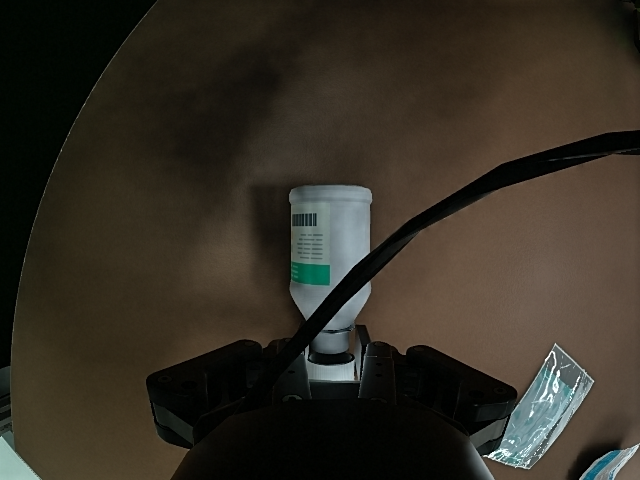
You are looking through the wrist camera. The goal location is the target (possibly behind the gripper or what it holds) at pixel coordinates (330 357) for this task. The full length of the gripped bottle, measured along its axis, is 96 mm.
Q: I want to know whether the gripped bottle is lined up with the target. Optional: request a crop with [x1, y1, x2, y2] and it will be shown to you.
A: [260, 230, 440, 410]
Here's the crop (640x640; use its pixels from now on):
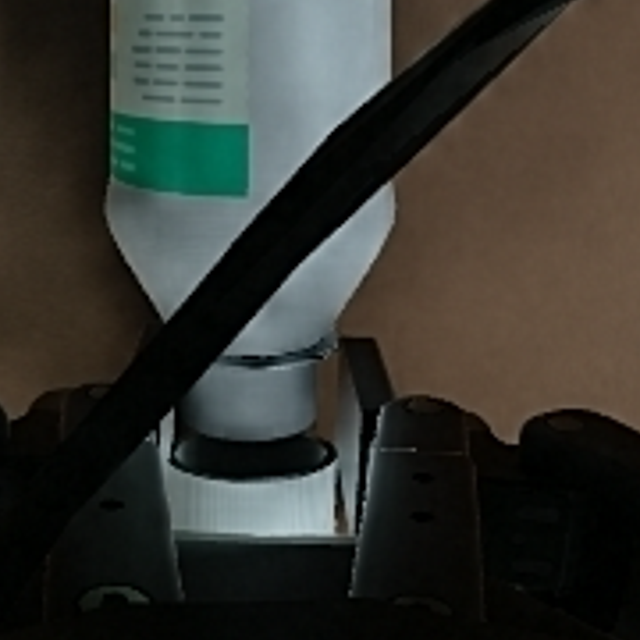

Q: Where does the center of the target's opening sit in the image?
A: (250, 452)

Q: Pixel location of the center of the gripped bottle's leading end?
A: (248, 416)

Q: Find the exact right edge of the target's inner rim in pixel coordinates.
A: (325, 451)

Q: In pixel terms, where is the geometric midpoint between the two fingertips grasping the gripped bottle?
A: (247, 381)

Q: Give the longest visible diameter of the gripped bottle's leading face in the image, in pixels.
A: 136 px

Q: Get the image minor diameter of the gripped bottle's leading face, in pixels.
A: 51 px

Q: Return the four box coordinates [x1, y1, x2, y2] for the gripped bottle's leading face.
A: [180, 392, 316, 443]

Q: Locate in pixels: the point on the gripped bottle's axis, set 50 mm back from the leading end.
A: (250, 134)

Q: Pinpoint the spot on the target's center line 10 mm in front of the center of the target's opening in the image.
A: (251, 398)

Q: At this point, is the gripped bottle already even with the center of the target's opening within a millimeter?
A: no

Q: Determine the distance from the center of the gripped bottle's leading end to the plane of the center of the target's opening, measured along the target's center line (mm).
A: 5.7 mm

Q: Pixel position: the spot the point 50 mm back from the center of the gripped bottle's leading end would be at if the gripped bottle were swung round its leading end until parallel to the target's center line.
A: (249, 132)

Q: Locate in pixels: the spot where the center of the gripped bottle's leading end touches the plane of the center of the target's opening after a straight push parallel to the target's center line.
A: (248, 446)

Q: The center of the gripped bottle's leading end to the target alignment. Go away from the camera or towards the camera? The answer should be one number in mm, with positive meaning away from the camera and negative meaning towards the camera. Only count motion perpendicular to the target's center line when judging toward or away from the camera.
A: -3.1

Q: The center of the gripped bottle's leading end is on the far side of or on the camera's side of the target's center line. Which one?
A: far side

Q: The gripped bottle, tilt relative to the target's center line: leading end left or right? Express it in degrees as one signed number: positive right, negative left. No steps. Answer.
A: 0

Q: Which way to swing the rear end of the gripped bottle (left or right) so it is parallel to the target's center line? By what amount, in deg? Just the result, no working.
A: 0°
